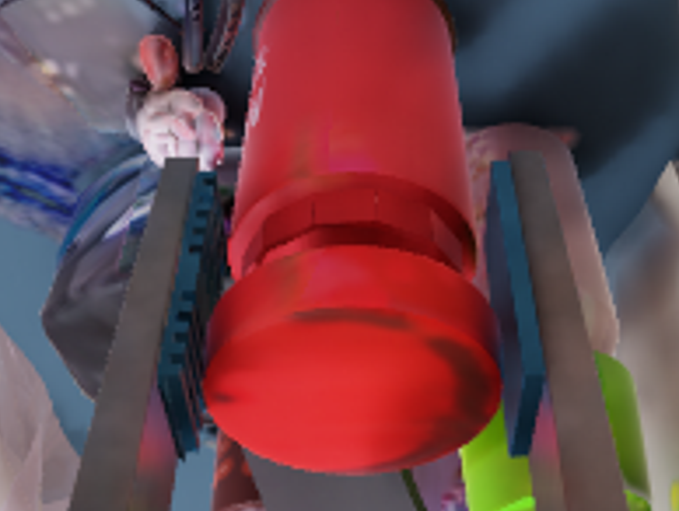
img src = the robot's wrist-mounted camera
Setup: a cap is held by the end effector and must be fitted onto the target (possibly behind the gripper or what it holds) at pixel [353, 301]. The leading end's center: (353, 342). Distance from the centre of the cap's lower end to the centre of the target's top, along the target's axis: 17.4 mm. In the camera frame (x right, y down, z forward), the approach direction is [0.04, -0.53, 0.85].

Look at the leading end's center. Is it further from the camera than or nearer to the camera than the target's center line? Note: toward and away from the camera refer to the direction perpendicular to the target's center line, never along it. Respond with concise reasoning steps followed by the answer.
Leading end at (353, 342), target at (353, 301)
Gap along the axis ≈ 17.4 mm
Pushed straight on, it lands at (354, 266)
Its miss has a component of 35.1 px nearer to the camera
Scale that way ≈ 3.75 px/mm
Offset = 35.1 / 3.75 = 9.4 mm
Answer: nearer
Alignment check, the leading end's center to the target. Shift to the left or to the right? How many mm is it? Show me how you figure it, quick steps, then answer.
Leading end at (353, 342), target at (353, 301)
Gap along the axis ≈ 17.4 mm
Pushed straight on, it lands at (354, 266)
Its miss has a component of 0.7 px to the right
Scale that way ≈ 5.62 px/mm
Offset = 0.7 / 5.62 = 0.1 mm
Answer: left, 0.1 mm
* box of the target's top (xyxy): [240, 221, 465, 368]
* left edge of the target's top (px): (239, 299)
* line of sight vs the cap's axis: 52°
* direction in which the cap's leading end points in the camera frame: [0.04, -0.54, 0.84]
